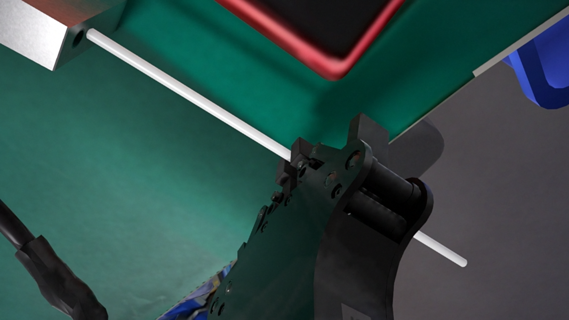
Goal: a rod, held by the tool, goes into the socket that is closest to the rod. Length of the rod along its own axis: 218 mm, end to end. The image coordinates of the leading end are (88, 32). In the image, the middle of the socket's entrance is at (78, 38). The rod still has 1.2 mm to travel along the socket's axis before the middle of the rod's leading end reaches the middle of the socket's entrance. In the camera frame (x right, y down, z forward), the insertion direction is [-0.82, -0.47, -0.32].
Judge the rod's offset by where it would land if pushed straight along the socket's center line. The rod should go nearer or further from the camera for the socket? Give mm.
Nearer, 3.3 mm.
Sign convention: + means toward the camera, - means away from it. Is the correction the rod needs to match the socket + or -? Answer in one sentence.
The correction is +.
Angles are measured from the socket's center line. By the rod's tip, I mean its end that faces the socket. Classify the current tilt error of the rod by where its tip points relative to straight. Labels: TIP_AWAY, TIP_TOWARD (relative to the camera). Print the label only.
TIP_AWAY
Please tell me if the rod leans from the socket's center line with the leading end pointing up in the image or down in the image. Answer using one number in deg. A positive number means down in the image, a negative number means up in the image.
-1
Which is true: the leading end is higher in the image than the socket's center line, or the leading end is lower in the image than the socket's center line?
Higher
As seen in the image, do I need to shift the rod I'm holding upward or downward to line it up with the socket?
downward
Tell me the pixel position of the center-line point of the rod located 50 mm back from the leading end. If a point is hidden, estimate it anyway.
(199, 100)
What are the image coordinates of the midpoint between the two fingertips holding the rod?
(304, 157)
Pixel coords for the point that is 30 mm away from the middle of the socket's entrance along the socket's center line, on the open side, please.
(150, 80)
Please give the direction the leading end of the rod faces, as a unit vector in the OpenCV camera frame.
[-0.82, -0.50, -0.27]
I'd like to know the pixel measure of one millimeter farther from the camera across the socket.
0.8
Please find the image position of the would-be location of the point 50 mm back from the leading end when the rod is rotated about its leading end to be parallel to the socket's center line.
(201, 98)
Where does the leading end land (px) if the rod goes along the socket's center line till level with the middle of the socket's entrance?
(85, 30)
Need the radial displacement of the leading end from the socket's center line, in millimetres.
5.3 mm
